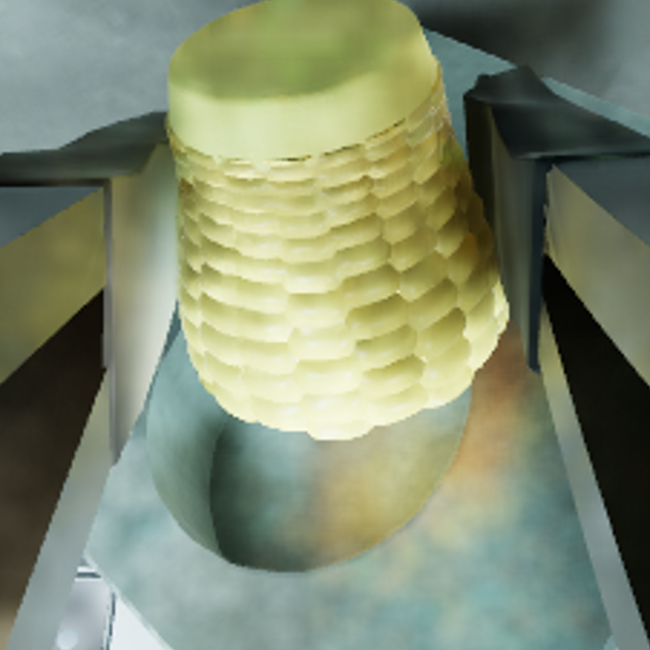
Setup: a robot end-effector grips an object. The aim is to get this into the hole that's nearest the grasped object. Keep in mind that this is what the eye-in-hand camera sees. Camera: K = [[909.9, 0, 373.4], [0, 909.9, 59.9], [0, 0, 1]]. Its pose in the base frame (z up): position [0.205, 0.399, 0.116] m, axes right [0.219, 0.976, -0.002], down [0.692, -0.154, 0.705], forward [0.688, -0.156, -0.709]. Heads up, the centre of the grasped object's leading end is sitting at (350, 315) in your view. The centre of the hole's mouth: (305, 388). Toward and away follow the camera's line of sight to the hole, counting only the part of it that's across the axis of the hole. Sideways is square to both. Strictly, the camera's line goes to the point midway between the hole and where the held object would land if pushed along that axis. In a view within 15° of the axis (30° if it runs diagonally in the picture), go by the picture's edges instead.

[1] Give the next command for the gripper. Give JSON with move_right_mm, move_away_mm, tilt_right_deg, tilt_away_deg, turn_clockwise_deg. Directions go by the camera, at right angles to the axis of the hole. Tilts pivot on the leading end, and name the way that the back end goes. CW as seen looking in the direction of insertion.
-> {"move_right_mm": -8.9, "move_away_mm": -1.8, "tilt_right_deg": -12, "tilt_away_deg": -15, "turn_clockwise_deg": 0}
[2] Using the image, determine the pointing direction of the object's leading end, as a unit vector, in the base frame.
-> [0.95, -0.06, 0.32]
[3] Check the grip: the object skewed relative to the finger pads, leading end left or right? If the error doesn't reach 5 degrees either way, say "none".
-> Right
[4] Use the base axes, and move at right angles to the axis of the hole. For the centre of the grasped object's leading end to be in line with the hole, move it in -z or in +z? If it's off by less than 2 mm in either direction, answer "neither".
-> +z
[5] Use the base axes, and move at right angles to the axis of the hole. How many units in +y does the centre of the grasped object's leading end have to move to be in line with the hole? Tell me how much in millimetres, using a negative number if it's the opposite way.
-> -7.1
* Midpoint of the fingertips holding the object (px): (335, 127)
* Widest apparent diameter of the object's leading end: 318 px
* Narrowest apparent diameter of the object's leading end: 217 px
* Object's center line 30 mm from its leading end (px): (305, 100)
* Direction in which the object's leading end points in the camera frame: [0.15, 0.89, 0.44]
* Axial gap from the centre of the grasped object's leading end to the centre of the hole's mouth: 6.1 mm
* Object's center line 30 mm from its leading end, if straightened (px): (278, 163)
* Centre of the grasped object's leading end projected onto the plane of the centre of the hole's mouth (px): (361, 339)
